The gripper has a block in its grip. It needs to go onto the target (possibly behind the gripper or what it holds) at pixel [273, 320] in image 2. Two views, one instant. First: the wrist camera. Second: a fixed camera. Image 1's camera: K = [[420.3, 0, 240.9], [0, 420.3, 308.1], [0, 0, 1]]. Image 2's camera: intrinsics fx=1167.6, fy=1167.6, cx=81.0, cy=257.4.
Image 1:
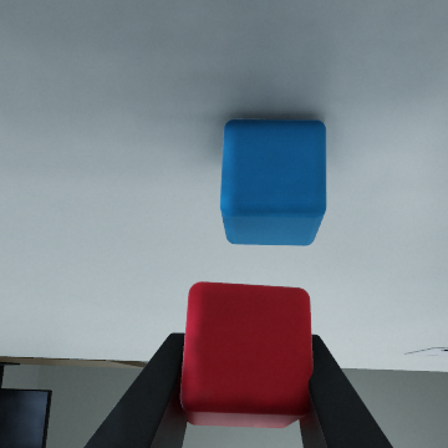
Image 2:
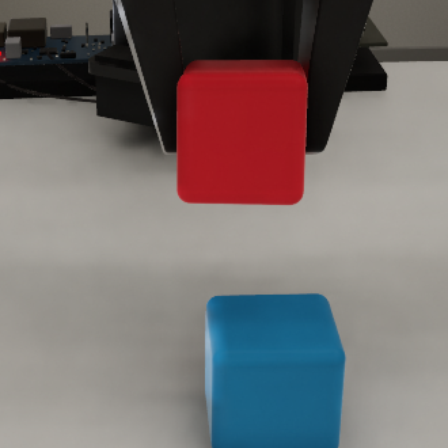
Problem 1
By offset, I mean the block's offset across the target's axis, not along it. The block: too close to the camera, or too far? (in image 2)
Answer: Too far
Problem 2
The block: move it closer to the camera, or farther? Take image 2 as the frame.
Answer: Closer
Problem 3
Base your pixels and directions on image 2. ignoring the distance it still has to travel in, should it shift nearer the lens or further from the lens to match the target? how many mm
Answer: nearer the lens, 12.9 mm
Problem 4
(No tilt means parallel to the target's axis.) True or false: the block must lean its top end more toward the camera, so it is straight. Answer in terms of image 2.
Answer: True
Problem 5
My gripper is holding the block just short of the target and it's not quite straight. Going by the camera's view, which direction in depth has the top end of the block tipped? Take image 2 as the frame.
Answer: Away from the camera
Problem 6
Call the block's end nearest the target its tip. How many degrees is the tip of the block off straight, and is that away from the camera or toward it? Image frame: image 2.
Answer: 11.6°, toward the camera
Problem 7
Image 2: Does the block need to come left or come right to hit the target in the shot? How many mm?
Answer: Right, 7.5 mm
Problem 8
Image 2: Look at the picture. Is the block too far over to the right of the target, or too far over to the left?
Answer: left
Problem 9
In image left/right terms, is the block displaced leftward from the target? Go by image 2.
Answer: Yes
